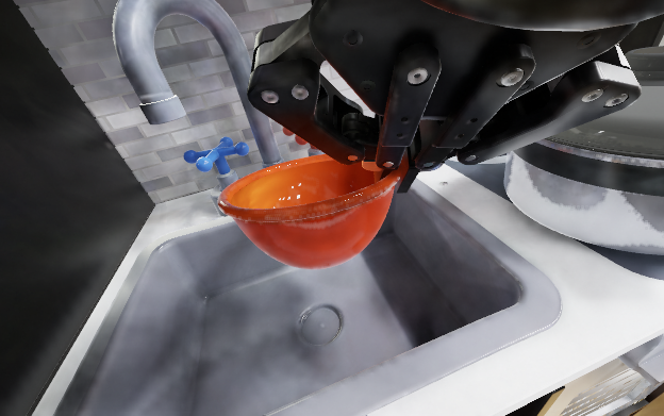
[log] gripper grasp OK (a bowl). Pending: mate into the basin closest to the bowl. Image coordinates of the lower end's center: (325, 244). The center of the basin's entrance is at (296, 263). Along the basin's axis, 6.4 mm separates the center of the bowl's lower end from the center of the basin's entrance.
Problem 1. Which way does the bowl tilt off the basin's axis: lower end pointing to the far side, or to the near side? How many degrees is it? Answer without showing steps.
Near side, 10 degrees
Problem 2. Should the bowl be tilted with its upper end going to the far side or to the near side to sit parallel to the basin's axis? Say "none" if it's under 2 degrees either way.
Near side
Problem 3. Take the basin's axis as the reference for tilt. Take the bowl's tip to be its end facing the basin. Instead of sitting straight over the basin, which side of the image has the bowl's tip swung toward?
Left
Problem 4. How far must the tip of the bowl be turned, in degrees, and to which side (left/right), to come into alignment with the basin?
4 degrees, right
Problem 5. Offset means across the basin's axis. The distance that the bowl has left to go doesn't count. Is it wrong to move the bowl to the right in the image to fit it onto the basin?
Yes
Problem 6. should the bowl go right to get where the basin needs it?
no
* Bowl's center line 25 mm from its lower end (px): (318, 212)
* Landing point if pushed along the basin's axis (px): (326, 251)
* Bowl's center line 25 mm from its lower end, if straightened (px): (317, 216)
